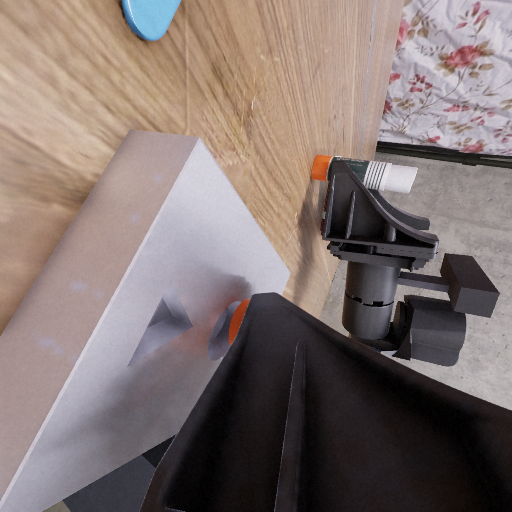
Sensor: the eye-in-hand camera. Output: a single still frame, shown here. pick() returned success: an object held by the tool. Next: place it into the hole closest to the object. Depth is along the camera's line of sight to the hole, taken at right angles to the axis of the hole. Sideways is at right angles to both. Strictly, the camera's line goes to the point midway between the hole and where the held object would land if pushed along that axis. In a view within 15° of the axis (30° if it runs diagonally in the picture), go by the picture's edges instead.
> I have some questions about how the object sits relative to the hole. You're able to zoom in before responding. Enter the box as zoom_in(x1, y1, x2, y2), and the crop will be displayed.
zoom_in(150, 270, 290, 410)
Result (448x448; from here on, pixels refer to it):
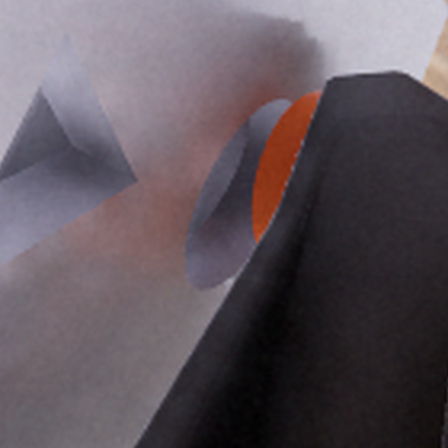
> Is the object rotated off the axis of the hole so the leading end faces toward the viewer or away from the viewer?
away
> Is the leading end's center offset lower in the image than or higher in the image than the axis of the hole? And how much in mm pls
higher, 5.7 mm
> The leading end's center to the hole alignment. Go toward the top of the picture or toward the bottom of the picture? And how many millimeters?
down, 5.7 mm
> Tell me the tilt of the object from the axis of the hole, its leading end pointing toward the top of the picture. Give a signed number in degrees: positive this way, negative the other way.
-9
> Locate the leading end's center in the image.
(305, 178)
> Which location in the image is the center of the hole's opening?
(248, 192)
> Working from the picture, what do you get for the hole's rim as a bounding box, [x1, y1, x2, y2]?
[184, 99, 301, 290]
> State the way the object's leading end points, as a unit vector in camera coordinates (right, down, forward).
[-0.85, -0.07, 0.52]
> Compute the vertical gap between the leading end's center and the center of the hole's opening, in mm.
7.8 mm
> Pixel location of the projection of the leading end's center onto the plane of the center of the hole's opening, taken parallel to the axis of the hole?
(264, 158)
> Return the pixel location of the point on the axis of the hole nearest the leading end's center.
(290, 214)
